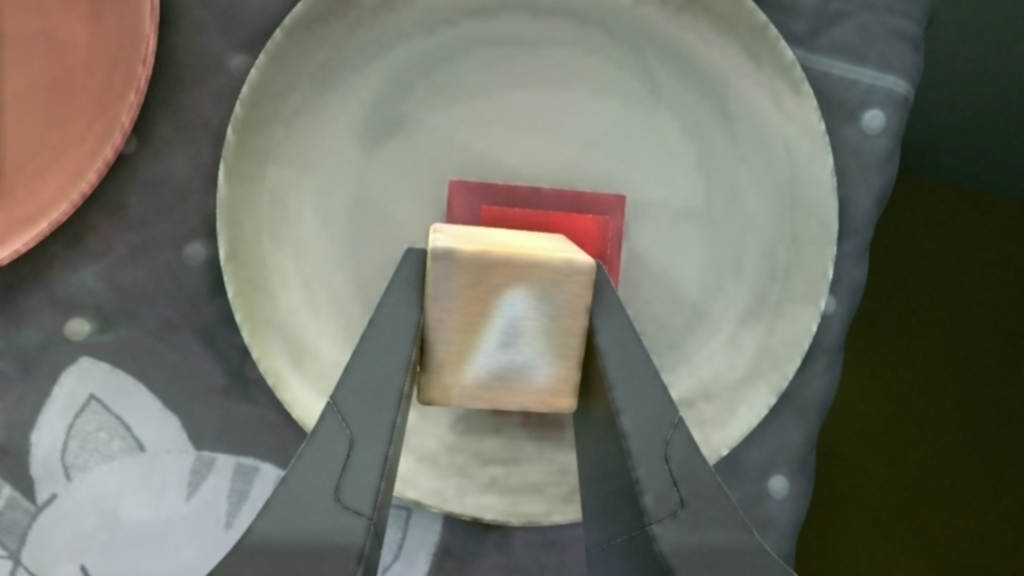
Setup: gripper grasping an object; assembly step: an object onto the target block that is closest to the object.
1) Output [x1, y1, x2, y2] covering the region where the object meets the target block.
[290, 50, 750, 510]
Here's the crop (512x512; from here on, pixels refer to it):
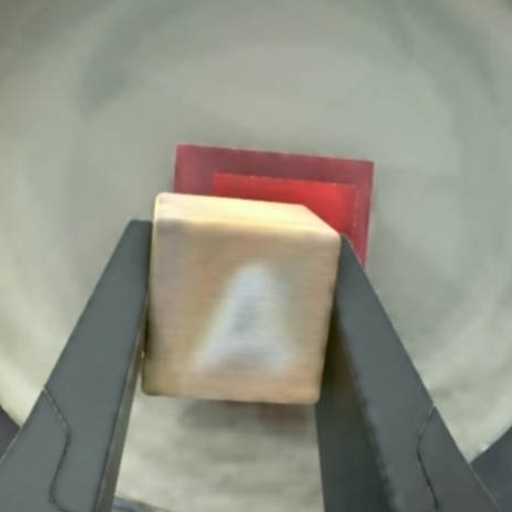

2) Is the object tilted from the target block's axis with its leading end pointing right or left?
left

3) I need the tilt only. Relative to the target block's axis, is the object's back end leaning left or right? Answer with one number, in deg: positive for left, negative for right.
-4

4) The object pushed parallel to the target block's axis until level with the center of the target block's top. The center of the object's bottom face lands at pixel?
(225, 270)

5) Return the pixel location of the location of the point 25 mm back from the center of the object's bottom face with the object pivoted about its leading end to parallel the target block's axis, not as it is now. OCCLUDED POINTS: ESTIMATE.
(226, 277)

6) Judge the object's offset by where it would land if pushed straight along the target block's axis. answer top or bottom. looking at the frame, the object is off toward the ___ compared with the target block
bottom

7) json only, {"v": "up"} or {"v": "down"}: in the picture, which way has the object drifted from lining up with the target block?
{"v": "down"}

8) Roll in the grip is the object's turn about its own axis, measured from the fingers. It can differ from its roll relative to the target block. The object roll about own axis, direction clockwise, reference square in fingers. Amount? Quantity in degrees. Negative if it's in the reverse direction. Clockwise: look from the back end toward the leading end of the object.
1

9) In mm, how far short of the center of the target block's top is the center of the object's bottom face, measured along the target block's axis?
Can't tell exactly when looking along the axis: about 1 to 16 mm. A look from the side would settle it.

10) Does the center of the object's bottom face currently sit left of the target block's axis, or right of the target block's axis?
left

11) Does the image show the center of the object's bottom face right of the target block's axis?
no

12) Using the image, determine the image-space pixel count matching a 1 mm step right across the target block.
4.8

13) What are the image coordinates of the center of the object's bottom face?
(225, 271)

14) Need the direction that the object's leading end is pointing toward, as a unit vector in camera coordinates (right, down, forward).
[-0.11, -0.24, 0.97]

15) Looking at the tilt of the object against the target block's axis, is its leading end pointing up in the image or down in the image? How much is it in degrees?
up, 12°

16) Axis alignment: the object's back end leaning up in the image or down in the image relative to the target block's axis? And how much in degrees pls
down, 12°
